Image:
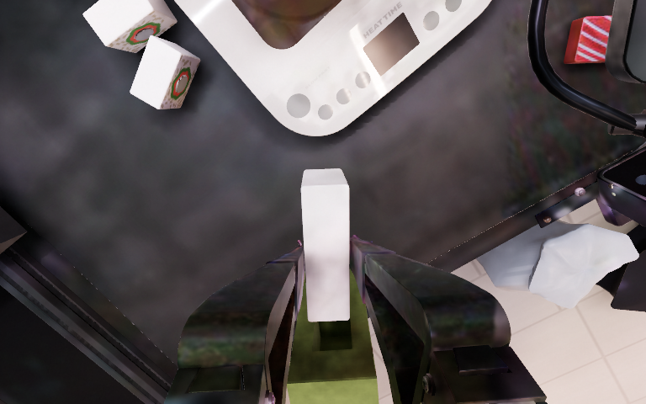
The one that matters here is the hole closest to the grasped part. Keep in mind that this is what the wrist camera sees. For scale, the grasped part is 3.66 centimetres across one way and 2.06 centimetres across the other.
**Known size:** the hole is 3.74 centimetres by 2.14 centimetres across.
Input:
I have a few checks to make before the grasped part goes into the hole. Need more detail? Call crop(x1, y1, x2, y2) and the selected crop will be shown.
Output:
crop(190, 64, 530, 404)
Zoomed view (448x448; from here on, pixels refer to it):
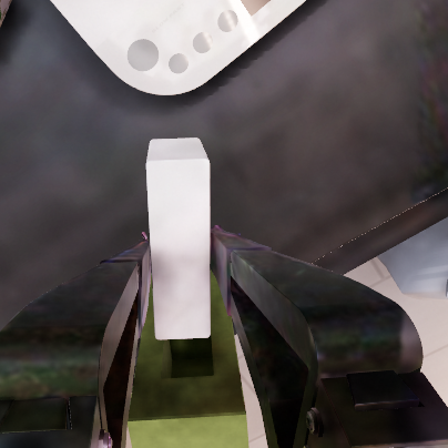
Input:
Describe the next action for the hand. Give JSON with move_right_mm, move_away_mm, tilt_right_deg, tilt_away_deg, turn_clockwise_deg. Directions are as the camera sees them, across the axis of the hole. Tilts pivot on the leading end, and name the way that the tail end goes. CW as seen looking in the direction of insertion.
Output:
{"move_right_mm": 0.8, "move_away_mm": 5.5, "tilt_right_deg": -5, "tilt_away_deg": -2, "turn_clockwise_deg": 4}
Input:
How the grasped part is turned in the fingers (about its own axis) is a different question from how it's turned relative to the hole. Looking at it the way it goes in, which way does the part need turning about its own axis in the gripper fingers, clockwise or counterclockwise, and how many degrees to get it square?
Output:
1.7° counterclockwise
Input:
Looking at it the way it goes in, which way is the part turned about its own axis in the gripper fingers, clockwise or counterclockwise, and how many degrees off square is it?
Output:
1.7° clockwise
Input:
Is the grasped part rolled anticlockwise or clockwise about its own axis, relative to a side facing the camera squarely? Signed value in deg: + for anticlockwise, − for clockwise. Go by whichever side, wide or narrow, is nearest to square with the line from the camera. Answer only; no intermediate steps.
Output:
1.3
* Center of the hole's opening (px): (187, 344)
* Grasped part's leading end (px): (180, 309)
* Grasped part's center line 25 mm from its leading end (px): (179, 255)
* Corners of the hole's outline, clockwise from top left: (165, 318), (209, 315), (213, 375), (160, 379)
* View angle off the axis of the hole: 49.1 deg
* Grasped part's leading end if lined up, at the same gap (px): (181, 301)
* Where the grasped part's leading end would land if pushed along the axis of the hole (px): (186, 353)
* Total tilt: 5.3 deg
